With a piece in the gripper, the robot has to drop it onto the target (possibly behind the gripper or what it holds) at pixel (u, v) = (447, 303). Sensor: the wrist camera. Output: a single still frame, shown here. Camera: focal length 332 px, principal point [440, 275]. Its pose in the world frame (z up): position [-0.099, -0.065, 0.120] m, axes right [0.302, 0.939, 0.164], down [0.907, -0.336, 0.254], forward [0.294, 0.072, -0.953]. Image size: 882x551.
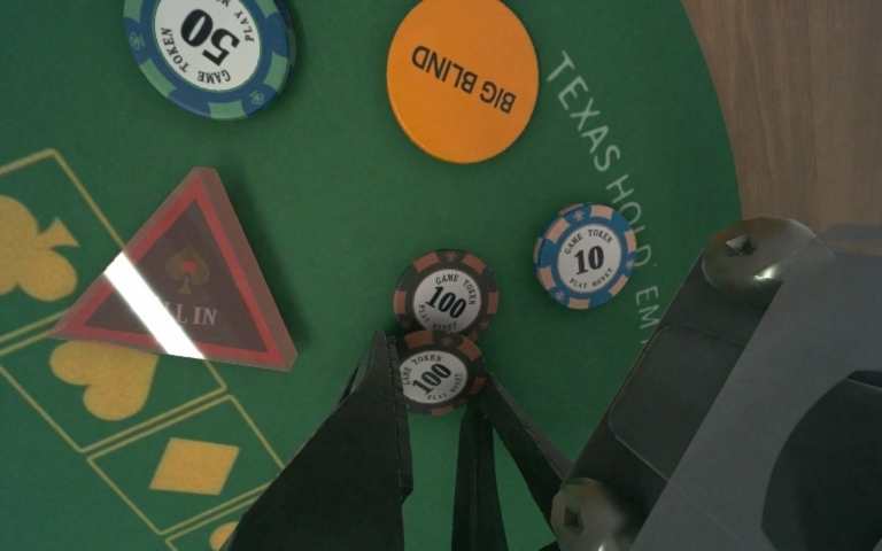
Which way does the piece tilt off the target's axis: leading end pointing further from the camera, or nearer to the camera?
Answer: nearer
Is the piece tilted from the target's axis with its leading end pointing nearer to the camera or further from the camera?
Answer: nearer
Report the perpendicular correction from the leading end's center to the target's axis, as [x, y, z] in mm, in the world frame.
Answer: [-21.0, 14.2, 0.0]
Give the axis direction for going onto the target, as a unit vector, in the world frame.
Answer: [0.00, 0.00, -1.00]
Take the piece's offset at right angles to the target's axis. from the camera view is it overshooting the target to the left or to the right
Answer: to the left
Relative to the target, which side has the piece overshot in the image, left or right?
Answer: Left
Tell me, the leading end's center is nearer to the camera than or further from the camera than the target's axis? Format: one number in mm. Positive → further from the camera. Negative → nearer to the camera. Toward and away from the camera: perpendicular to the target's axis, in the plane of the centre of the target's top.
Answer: +21
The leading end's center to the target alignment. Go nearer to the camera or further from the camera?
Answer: nearer
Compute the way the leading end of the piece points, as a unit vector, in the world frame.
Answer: [-0.19, 0.15, -0.97]
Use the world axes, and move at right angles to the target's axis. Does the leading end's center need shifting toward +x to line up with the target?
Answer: no
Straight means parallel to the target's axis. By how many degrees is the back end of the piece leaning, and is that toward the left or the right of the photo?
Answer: 9°, toward the left.
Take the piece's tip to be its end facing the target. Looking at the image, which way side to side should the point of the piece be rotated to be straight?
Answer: Left
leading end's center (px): [431, 371]
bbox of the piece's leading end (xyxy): [377, 328, 485, 409]
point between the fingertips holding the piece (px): [432, 366]
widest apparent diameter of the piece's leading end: 108 px
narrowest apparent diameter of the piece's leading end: 80 px
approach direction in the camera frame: [-0.16, -0.25, 0.95]
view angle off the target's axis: 22°
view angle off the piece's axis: 44°
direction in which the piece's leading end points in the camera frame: [-0.08, -0.47, 0.88]
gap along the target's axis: 6 mm
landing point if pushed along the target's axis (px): [429, 363]
